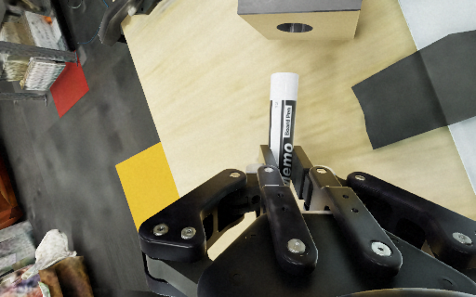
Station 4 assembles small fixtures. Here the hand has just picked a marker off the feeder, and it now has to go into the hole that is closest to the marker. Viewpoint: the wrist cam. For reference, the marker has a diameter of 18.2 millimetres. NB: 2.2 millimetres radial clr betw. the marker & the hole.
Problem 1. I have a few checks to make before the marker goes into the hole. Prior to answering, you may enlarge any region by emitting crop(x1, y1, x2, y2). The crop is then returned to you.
crop(190, 0, 410, 220)
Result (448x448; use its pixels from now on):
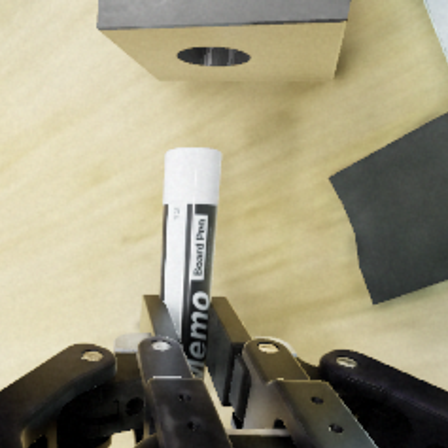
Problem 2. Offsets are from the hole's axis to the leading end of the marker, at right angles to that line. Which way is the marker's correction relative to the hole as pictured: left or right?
Right
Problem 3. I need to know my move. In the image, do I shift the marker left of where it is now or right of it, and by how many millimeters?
Right of it, 2.3 mm
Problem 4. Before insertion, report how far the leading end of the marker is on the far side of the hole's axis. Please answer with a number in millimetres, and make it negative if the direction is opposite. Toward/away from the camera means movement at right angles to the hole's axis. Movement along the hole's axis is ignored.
2.3
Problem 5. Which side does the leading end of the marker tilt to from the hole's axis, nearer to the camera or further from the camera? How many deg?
6° further
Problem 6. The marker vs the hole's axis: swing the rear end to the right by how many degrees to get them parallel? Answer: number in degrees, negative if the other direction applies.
-4
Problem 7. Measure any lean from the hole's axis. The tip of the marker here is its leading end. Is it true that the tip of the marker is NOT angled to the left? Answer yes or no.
no
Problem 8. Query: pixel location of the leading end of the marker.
[193, 152]
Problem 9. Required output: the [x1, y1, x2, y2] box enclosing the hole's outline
[176, 46, 250, 66]
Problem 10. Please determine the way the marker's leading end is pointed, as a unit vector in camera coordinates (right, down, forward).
[0.04, -0.99, -0.13]
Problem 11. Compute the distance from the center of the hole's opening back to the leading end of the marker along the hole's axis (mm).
28.1
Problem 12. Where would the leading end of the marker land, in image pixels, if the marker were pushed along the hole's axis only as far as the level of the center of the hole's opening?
[205, 58]
